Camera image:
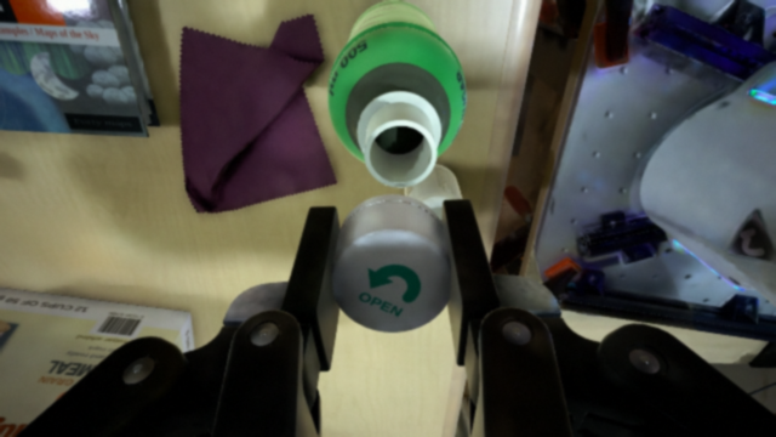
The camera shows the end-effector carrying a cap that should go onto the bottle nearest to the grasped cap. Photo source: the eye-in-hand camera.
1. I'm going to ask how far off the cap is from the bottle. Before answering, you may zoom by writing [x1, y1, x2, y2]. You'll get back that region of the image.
[220, 20, 550, 350]
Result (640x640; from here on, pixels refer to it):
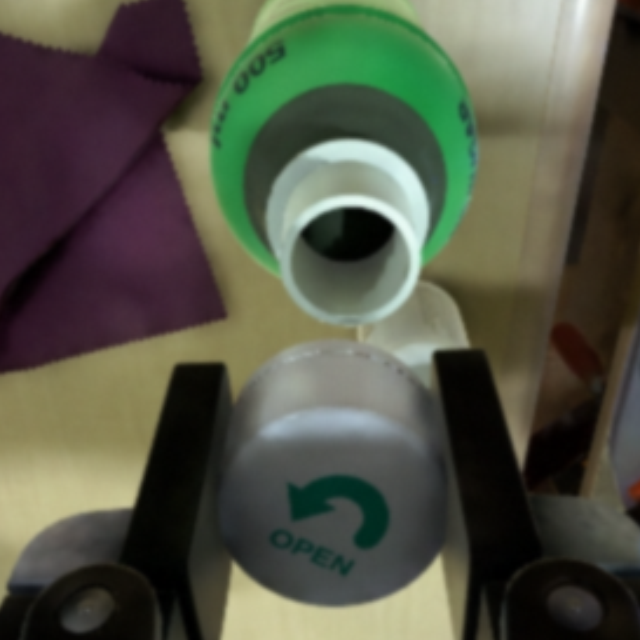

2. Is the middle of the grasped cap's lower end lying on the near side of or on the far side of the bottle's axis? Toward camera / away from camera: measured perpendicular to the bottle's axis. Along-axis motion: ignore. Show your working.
Leading end at (334, 435), bottle at (350, 264)
Gap along the axis ≈ 34.3 mm
Pushed straight on, it lands at (332, 323)
Its miss has a component of 58.3 px to the far side
Scale that way ≈ 4.97 px/mm
Offset = 58.3 / 4.97 = 11.7 mm
Answer: Far side

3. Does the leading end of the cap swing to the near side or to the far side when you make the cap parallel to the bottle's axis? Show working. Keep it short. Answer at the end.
Leading end at (334, 435)
20 mm back along its center line: (333, 513)
If it were straight, that would be at (335, 531)
The difference has a component of 17.0 px to the near side
At about 5.92 px/mm, that's 17.0 / 5.92 = 2.9 mm
Its tail end leans asin(2.9 / 20) = 8° that way, so its leading end points to the far side
Answer: Near side

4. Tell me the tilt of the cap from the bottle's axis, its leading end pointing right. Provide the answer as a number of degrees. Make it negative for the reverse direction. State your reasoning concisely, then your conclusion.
Leading end at (334, 435)
20 mm back along its center line: (333, 513)
If it were straight, that would be at (335, 531)
The difference has a component of 0.6 px left
At about 8.02 px/mm, that's 0.6 / 8.02 = 0.1 mm
Its tail end leans asin(0.1 / 20) = 0° that way
Answer: 0

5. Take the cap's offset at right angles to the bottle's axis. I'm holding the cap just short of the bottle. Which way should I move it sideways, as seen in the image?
Right.

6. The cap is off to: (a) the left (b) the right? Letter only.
a
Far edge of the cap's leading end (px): (337, 521)
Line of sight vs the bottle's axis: 24°
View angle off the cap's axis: 29°
